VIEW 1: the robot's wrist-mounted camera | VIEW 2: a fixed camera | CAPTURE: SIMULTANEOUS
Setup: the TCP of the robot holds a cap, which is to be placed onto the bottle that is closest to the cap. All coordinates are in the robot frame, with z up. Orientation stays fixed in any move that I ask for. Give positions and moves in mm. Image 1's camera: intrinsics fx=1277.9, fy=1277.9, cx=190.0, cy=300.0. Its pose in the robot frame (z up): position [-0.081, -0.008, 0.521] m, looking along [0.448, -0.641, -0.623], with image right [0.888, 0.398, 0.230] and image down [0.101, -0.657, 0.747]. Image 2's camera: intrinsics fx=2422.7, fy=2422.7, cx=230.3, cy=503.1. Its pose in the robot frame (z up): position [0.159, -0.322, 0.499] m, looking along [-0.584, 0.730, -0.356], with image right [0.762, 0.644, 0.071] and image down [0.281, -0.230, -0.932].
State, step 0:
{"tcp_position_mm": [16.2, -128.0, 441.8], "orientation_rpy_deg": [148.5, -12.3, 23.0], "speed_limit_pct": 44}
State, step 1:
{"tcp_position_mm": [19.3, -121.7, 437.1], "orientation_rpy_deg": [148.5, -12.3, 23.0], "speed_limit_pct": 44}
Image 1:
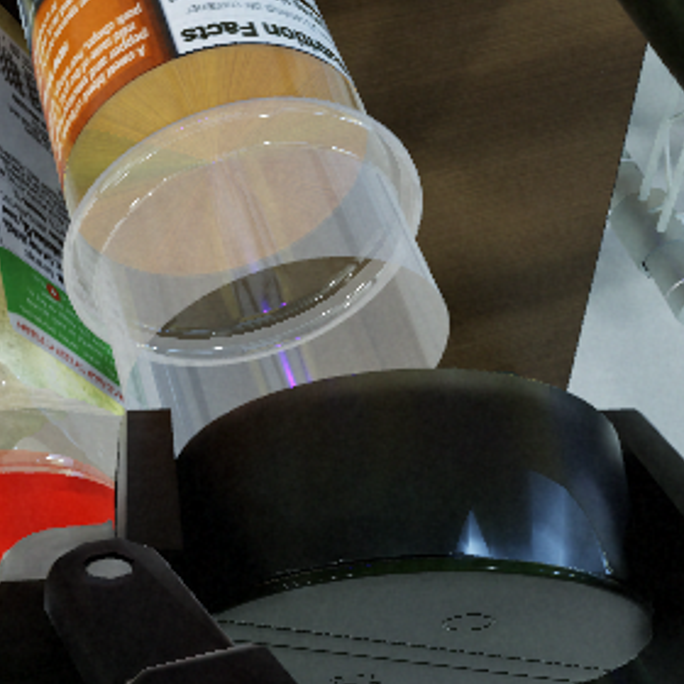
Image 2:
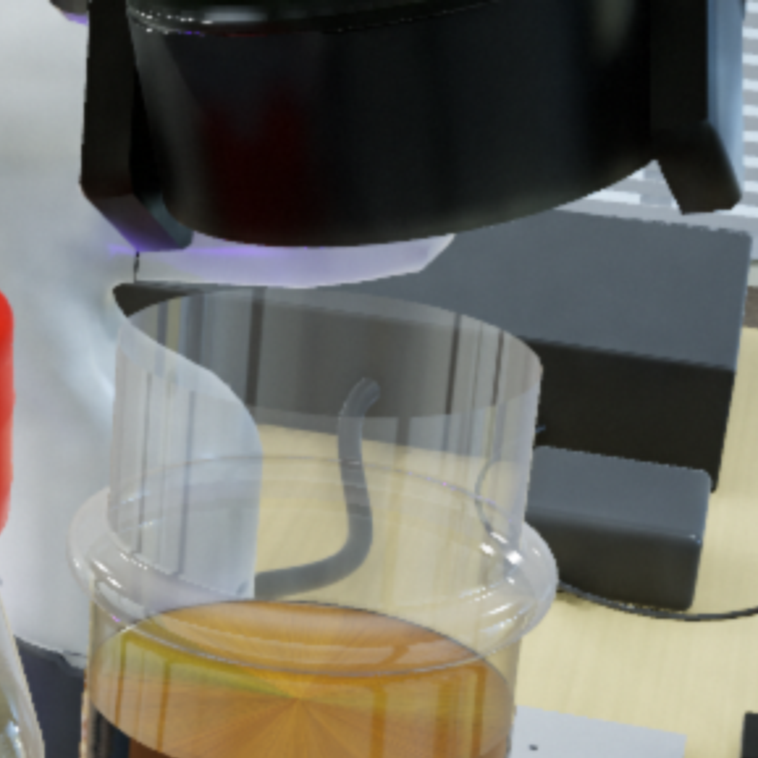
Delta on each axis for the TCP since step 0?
[3.1, 6.3, -4.7]
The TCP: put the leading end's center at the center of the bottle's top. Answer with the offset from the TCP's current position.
[-4.3, -6.6, -42.0]
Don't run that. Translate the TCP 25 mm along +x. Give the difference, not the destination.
[25.0, 0.0, 0.0]
